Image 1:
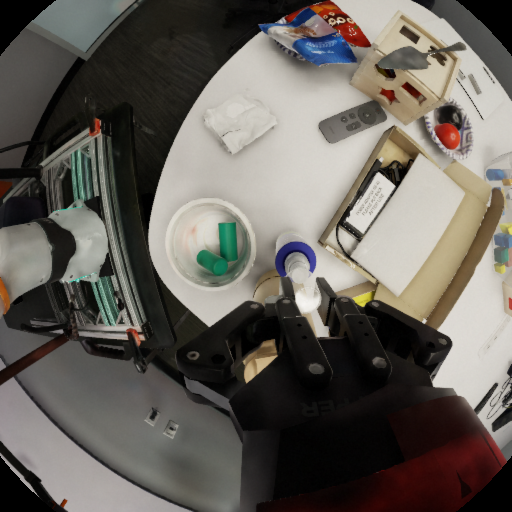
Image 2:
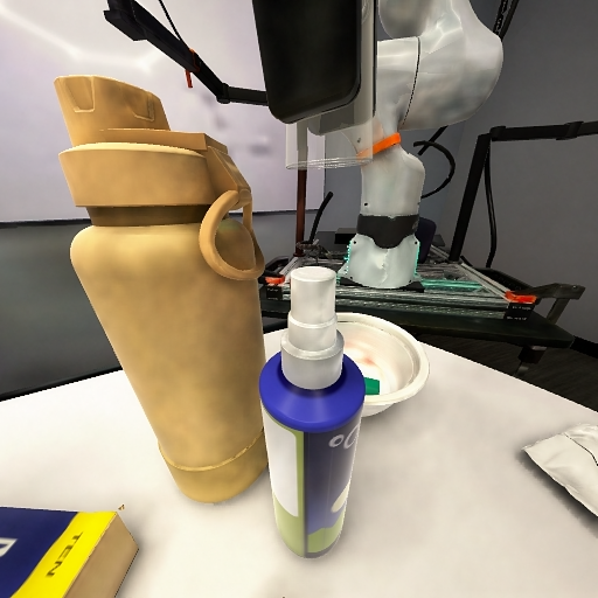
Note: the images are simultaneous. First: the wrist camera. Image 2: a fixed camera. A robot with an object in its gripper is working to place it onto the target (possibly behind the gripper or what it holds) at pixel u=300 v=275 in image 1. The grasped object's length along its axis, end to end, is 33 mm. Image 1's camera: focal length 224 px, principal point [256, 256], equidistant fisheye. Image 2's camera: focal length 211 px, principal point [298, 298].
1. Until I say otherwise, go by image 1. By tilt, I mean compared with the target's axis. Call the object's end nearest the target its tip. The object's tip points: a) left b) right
a

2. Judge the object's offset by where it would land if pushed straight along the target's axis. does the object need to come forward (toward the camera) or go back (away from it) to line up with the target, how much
back, 4.3 mm

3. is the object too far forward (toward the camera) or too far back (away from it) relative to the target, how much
too far forward, 4.3 mm

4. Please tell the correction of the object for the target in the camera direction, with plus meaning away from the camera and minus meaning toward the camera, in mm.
+4.3 mm

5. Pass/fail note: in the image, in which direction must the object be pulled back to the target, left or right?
Right

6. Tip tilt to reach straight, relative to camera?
2° away from the camera.

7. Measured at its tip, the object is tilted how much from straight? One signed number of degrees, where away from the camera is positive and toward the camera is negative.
-2°

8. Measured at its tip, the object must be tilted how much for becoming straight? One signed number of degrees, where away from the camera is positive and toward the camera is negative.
+2°
